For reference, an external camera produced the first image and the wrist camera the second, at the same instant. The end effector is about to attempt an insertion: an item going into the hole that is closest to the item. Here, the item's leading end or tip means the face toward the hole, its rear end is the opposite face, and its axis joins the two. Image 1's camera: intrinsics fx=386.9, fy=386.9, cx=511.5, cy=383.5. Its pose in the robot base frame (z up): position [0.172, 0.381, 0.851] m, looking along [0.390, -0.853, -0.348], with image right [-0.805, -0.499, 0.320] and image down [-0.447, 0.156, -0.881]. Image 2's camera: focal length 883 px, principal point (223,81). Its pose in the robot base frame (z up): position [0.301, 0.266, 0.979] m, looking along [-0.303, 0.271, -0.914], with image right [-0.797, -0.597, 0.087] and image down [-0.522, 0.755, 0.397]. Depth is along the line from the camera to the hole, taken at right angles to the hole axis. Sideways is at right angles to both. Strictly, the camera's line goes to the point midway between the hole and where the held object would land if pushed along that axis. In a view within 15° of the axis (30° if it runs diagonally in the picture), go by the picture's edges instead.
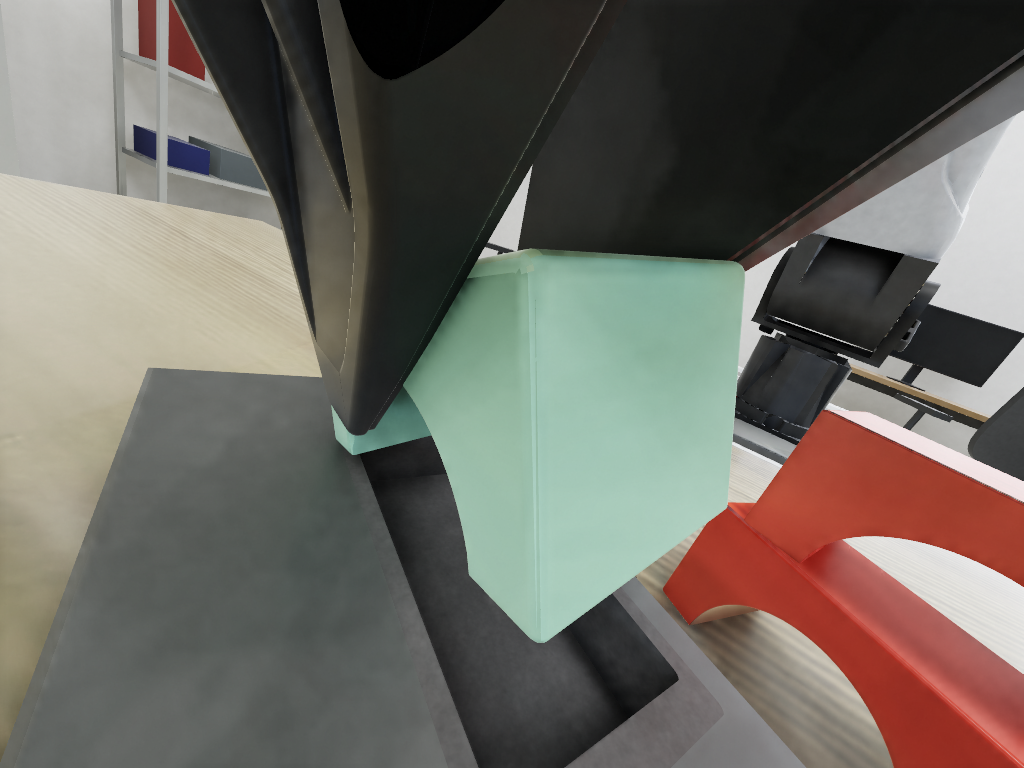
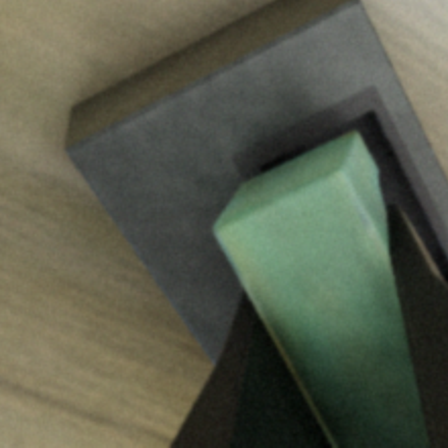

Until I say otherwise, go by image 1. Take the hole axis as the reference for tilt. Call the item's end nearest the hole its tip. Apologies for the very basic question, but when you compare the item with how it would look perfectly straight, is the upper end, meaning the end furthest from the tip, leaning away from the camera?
Yes
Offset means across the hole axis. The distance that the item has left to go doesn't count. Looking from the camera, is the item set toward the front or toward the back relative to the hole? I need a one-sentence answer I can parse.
It is set toward the front.
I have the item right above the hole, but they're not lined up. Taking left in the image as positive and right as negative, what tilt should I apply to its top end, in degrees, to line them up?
-22°
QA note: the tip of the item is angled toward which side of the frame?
Right
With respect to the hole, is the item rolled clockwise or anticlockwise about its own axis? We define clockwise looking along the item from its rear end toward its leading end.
anticlockwise
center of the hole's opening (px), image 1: (484,531)
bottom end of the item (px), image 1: (483,467)
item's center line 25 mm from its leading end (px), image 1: (474,304)
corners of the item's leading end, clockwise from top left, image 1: (334,440), (466,410), (729,511), (540,655)
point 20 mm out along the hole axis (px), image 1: (522,433)
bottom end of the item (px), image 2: (361,273)
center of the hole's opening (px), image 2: (366,239)
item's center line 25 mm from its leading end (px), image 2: (348,324)
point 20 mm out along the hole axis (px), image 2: (387,291)
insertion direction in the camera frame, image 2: [-0.09, -0.40, 0.91]
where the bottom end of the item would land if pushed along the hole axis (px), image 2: (349,241)
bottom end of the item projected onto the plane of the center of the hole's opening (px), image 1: (461,528)
